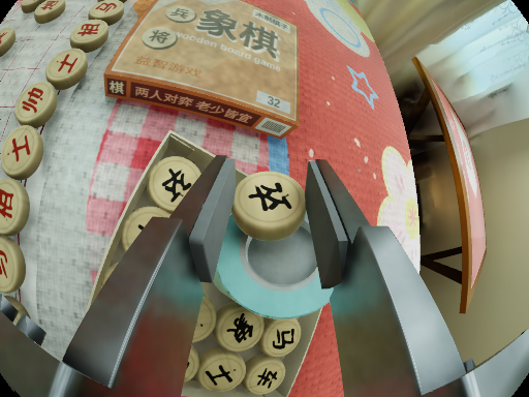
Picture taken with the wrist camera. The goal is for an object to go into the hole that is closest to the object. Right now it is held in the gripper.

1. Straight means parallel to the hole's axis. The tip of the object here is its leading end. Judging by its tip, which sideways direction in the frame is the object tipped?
Left

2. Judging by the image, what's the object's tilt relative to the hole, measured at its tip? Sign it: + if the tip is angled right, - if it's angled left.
-4°

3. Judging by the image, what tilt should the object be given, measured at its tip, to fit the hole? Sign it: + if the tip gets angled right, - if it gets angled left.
4°

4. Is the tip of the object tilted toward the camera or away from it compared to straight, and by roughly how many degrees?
Toward the camera, 5°

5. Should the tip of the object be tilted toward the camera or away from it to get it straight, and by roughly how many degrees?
Away from the camera, 5°

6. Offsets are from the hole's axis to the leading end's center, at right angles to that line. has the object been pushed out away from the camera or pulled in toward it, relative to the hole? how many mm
pushed out away from the camera, 13 mm

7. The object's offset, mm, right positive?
-6 mm

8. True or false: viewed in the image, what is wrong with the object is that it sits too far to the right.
False
